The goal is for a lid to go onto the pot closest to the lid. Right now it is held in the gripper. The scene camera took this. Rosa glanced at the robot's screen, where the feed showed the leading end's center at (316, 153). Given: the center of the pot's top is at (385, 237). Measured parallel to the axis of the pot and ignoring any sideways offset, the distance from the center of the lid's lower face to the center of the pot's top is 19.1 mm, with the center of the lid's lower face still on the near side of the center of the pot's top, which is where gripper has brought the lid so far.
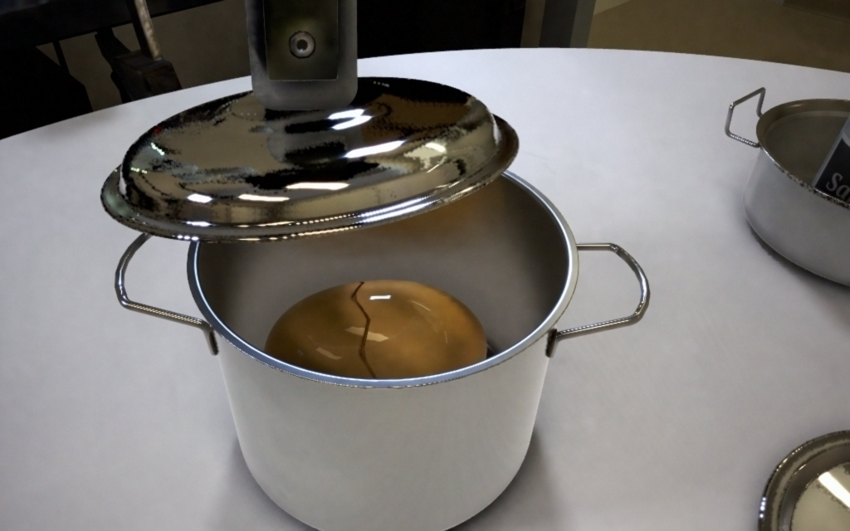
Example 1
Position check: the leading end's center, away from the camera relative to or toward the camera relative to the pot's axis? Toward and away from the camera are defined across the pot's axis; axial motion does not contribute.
Away
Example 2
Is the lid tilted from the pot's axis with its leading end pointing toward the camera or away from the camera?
Toward
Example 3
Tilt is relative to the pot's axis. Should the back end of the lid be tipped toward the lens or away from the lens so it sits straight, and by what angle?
Toward the lens, 12.5°
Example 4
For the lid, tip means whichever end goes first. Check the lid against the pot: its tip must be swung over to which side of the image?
Left
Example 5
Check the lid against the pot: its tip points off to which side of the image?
Right
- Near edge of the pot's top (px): (402, 388)
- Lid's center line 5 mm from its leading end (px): (312, 132)
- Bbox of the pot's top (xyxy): [186, 141, 577, 388]
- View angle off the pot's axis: 52.3°
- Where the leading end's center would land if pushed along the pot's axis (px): (321, 218)
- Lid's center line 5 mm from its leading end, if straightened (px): (314, 134)
